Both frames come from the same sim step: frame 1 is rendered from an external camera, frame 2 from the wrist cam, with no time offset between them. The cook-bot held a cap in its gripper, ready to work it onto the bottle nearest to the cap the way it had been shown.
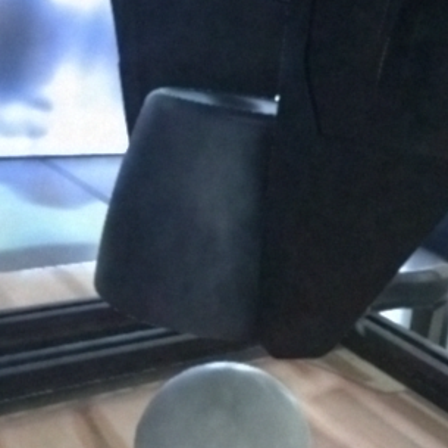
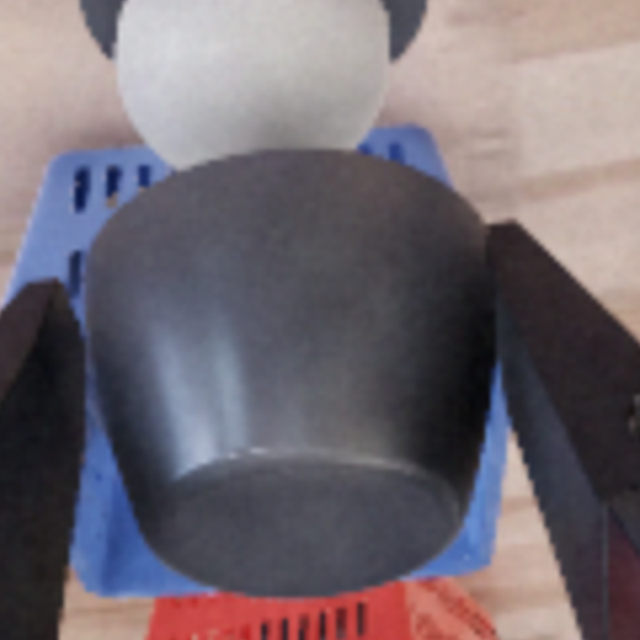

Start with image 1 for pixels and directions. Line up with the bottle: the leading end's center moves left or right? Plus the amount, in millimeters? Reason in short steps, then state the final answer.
Leading end at (232, 291), bottle at (225, 371)
Gap along the axis ≈ 16.7 mm
Pushed straight on, it lands at (230, 379)
Its miss has a component of 5.7 px right
Scale that way ≈ 5.57 px/mm
Offset = 5.7 / 5.57 = 1.0 mm
Answer: Left, 1.0 mm
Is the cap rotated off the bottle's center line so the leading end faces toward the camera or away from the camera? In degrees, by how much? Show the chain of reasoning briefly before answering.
If it were straight, the cap would be seen about 70° from end-on
It's seen about 71° from end-on
Its rear end leans 71 - 70 = 1° away from the camera, so its leading end points toward the camera
Answer: Toward, 1°
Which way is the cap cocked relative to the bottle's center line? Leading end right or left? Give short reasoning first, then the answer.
Leading end at (232, 291)
30 mm back along its center line: (251, 111)
If it were straight, that would be at (234, 110)
The difference has a component of 17.0 px right
At about 6.46 px/mm, that's 17.0 / 6.46 = 2.6 mm
Its rear end leans asin(2.6 / 30) = 5° that way, so its leading end points left
Answer: Left
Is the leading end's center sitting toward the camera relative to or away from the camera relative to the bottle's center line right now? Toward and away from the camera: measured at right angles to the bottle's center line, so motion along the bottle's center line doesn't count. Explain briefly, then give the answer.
Image 1: leading end at (232, 291), bottle at (225, 371)
Image 2: leading end at (290, 284), bottle at (257, 163)
Let g be the gap along the axis, d the offset away from image 1's camera, and s the offset to the right in image 1
s ≈ 1.0 mm
In image 1 it looks 13.7 mm out along the axis: 0.9 g + 0.45 d = 13.7
In image 2 it looks 3.0 mm across the axis (right is positive): -0.95 d + 0.32 s = 3.0
Solving: g = 16.6 mm, d = -2.8 mm
Answer: Toward
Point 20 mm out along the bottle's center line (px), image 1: (226, 267)
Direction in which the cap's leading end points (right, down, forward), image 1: [-0.16, 0.92, 0.35]
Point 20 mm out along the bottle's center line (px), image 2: (263, 311)
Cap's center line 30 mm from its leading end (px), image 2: (306, 526)
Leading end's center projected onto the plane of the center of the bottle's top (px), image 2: (283, 162)
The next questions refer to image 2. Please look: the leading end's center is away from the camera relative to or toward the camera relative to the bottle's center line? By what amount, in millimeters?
0.0 mm
